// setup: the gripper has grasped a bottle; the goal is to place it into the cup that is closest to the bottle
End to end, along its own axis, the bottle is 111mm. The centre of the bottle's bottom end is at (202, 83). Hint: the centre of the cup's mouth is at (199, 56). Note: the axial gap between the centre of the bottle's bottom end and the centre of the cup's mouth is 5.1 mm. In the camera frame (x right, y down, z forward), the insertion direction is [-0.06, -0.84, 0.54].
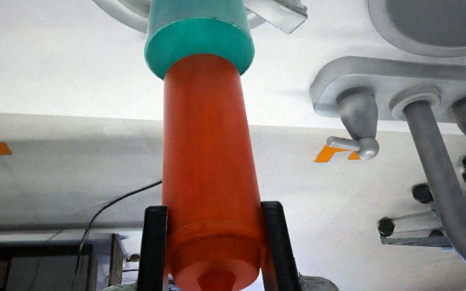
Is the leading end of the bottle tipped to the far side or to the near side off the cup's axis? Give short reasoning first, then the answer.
If it were straight, the bottle would be seen about 53° from end-on
It's seen about 42° from end-on
Its tail end leans 53 - 42 = 11° to the near side, so its leading end points to the far side
Answer: far side

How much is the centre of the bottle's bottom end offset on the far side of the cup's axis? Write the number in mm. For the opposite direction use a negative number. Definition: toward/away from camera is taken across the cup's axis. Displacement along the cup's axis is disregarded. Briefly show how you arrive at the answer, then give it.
Leading end at (202, 83), cup at (199, 56)
Gap along the axis ≈ 5.1 mm
Pushed straight in, it lands at (201, 74)
Its miss has a component of 18.0 px to the far side
Scale that way ≈ 1.44 px/mm
Offset = 18.0 / 1.44 = 12.5 mm
Answer: 12.5
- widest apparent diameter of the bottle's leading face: 77 px
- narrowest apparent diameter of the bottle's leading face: 57 px
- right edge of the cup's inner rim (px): (252, 54)
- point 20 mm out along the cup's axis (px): (201, 93)
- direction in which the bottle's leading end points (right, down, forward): [-0.08, -0.72, 0.69]
